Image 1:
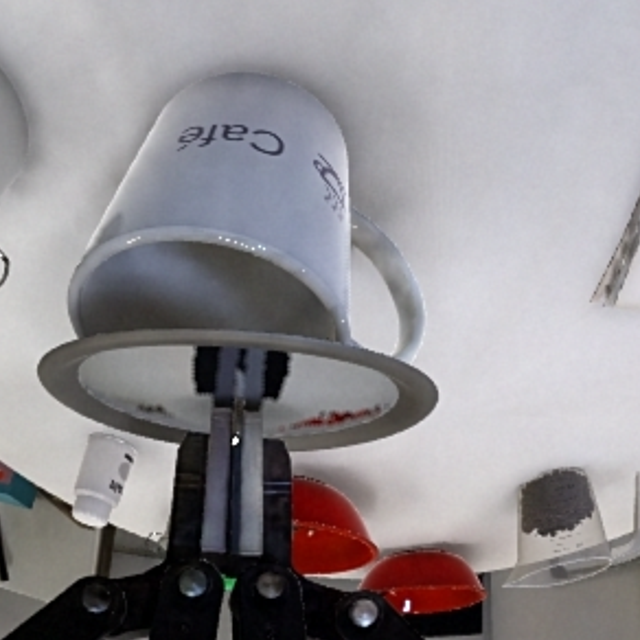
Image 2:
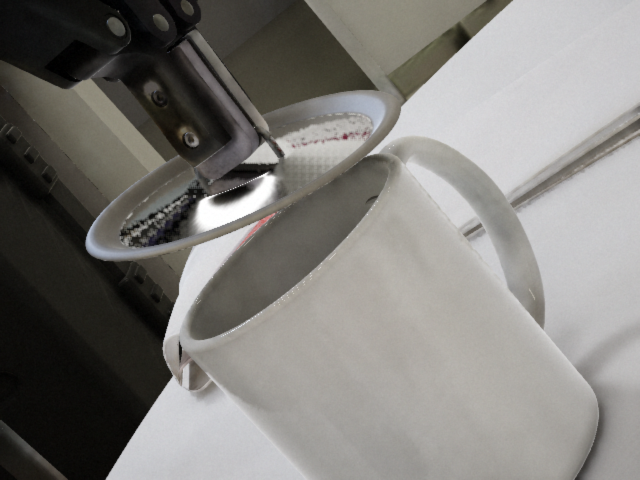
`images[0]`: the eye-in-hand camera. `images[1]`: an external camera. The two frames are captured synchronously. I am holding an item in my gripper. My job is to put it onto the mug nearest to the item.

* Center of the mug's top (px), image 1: (202, 343)
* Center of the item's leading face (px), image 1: (236, 399)
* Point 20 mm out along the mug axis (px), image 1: (187, 401)
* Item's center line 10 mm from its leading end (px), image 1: (233, 437)
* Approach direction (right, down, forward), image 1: [0.16, -0.64, 0.75]
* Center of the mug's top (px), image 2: (284, 245)
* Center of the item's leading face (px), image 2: (245, 179)
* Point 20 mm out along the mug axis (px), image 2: (239, 194)
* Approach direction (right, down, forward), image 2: [0.64, 0.73, 0.26]
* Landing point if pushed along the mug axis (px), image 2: (288, 228)
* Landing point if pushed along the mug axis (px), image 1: (247, 340)

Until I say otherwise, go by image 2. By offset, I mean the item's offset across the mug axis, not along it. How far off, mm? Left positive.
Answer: -4.2 mm

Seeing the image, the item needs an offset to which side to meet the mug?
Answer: The left

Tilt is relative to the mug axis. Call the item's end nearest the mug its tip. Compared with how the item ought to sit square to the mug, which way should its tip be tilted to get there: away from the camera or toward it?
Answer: Toward it

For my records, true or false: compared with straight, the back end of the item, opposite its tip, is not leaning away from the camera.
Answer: True

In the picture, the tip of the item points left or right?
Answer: left

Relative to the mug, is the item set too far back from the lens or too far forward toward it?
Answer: Too far back from the lens, 12.7 mm.

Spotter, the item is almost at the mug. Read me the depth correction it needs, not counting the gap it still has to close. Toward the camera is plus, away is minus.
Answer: +12.7 mm

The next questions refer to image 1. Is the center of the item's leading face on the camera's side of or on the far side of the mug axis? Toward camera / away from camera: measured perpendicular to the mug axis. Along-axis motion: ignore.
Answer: Camera's side
